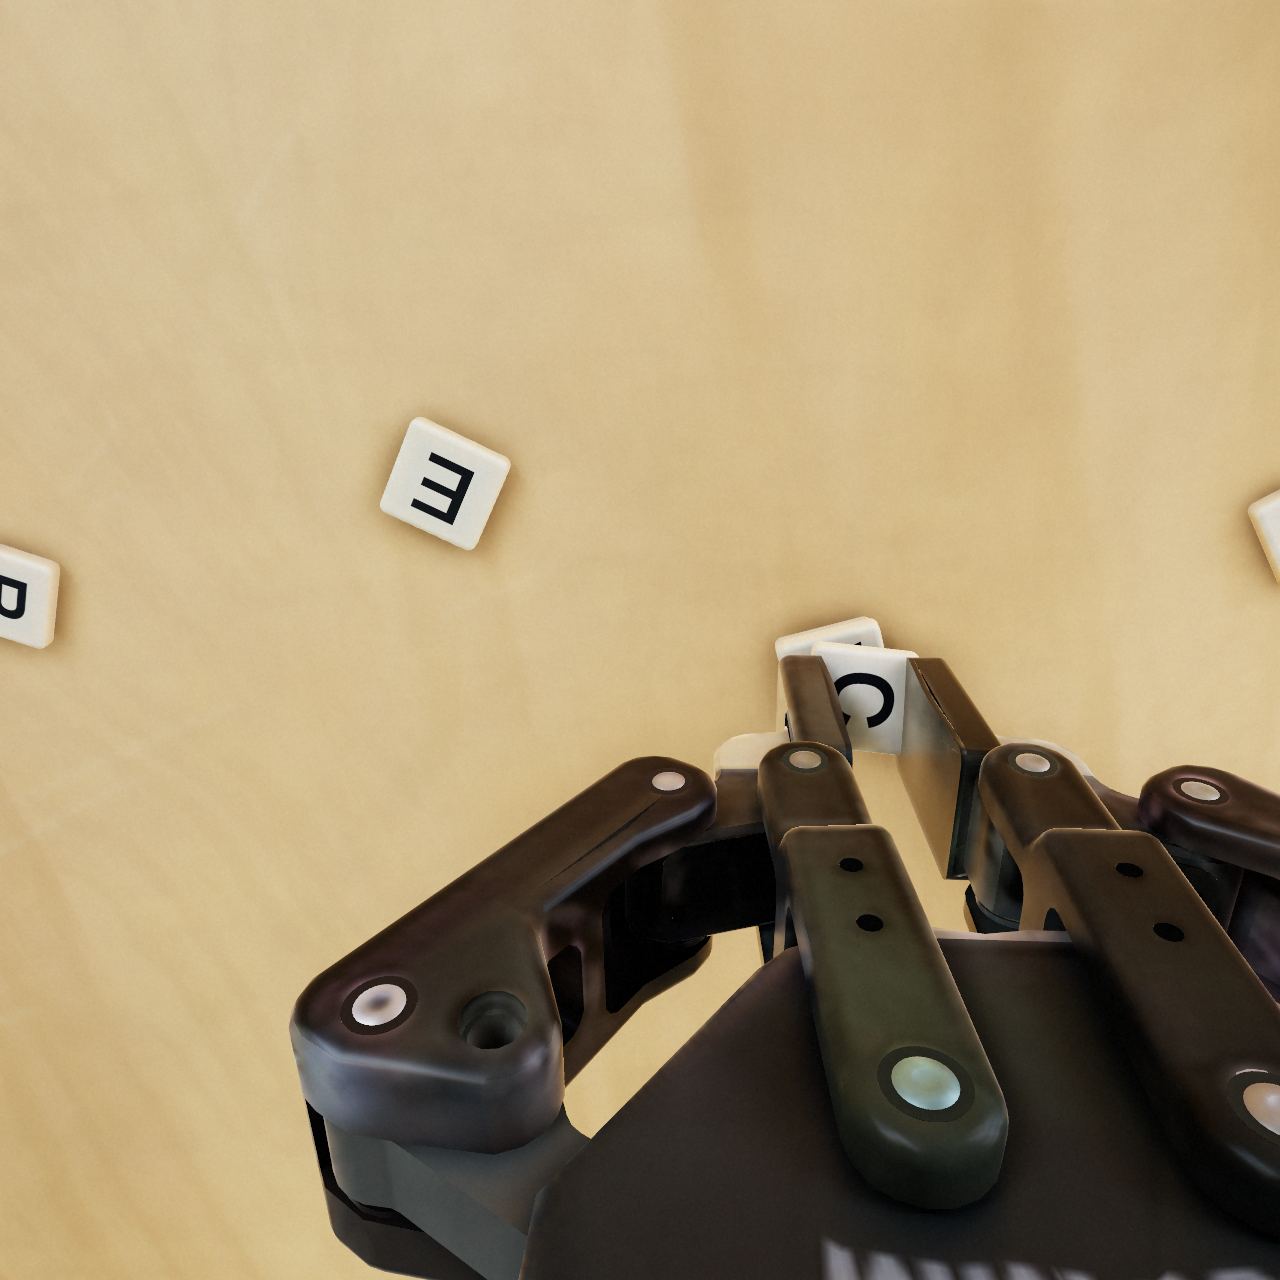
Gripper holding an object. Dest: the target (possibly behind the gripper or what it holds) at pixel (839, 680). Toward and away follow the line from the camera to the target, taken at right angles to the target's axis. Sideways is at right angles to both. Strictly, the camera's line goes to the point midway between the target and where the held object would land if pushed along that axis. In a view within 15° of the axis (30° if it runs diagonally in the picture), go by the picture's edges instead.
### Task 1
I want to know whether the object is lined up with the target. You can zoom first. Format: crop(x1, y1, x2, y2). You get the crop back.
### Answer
crop(710, 510, 970, 770)
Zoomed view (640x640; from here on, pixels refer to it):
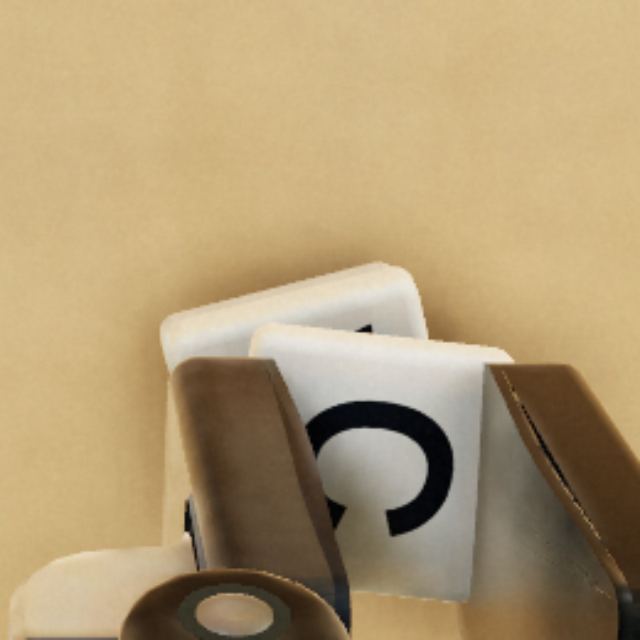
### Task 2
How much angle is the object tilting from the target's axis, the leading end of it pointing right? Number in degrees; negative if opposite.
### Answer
-3
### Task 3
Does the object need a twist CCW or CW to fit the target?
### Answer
It needs a 22° twist CCW.
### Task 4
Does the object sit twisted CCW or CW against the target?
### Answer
It sits twisted 22° CW.
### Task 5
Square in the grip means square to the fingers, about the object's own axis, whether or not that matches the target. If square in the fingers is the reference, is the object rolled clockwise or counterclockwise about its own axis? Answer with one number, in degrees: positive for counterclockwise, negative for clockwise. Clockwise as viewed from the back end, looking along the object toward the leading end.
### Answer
-6
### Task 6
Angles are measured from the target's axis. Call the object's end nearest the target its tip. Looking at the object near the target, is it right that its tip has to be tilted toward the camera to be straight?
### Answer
Yes
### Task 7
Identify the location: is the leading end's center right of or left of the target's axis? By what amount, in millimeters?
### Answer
right, 2 mm
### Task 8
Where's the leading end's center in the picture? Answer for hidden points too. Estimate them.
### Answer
(361, 454)
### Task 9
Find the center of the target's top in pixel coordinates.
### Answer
(318, 419)
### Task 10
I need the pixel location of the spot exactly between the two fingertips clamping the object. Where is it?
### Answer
(359, 479)
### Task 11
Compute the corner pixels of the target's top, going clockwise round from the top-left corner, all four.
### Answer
(168, 342), (417, 279), (465, 494), (225, 550)
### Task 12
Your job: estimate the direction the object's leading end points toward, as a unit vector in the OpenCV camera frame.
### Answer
[0.05, -0.26, 0.96]
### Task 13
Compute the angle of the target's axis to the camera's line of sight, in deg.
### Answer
29°
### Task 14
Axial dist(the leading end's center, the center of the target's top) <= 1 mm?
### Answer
no
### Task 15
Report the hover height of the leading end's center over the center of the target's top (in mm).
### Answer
8 mm
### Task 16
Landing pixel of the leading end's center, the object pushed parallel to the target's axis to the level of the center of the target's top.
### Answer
(345, 407)
